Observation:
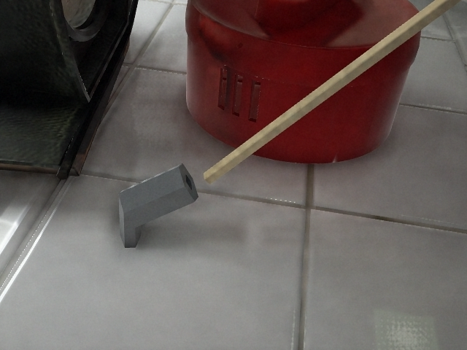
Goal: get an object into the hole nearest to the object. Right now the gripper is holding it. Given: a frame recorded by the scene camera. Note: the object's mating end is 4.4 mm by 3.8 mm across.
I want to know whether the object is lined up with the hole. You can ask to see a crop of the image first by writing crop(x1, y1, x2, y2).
crop(180, 120, 290, 230)
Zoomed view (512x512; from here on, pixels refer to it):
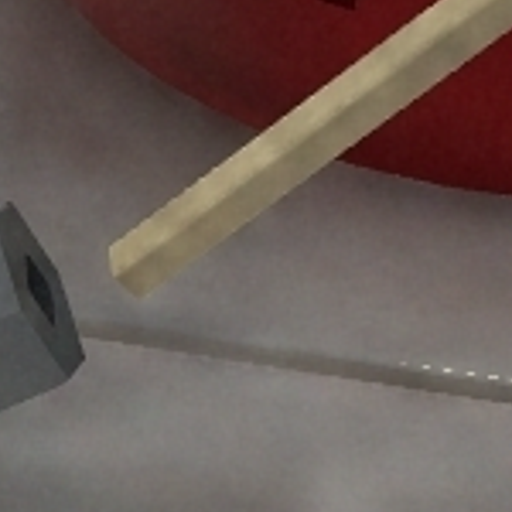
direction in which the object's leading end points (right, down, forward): [-0.76, 0.56, 0.32]
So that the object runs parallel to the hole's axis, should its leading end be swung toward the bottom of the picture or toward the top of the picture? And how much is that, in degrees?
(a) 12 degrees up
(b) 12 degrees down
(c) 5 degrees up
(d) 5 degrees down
a
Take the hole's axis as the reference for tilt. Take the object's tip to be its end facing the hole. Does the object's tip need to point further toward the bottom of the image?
No
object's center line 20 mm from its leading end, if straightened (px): [345, 177]
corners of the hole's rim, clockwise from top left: [24, 248], [52, 289], [55, 331], [28, 290]
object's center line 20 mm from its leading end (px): [312, 134]
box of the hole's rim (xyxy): [24, 248, 55, 331]
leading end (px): [125, 273]
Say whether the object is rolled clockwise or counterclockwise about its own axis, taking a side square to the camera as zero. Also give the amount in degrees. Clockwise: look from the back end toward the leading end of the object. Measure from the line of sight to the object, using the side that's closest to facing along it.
Unclear from this view: probably between 14 degrees counterclockwise and 44 degrees counterclockwise. A closer look or another angle would help.
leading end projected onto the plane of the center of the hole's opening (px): [51, 306]
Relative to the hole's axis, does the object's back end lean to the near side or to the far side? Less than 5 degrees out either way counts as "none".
near side
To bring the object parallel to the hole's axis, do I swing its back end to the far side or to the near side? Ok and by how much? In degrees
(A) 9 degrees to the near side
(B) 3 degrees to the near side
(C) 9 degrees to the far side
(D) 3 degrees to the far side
C
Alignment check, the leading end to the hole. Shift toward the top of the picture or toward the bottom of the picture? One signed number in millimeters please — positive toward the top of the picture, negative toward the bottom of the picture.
1.6
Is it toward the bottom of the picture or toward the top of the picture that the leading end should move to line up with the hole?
up
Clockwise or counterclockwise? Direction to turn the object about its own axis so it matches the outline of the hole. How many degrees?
Hard to tell from this view: somewhere between 25 degrees clockwise and 5 degrees counterclockwise. A closer look or another angle would help.
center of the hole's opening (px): [40, 290]
